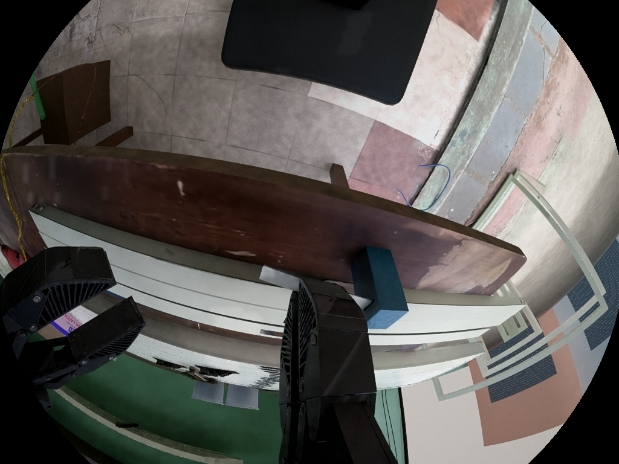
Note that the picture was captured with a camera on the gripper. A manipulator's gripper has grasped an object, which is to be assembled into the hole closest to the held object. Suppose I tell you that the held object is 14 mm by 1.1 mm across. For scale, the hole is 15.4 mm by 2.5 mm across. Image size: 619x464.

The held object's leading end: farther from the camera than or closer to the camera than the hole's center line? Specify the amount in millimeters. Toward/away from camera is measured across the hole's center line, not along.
Closer, 1.7 mm
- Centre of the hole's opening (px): [369, 304]
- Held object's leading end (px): [367, 305]
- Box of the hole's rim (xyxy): [363, 298, 374, 311]
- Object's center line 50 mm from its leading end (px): [299, 285]
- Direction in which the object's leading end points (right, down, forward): [0.92, 0.35, 0.16]
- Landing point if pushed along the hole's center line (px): [370, 305]
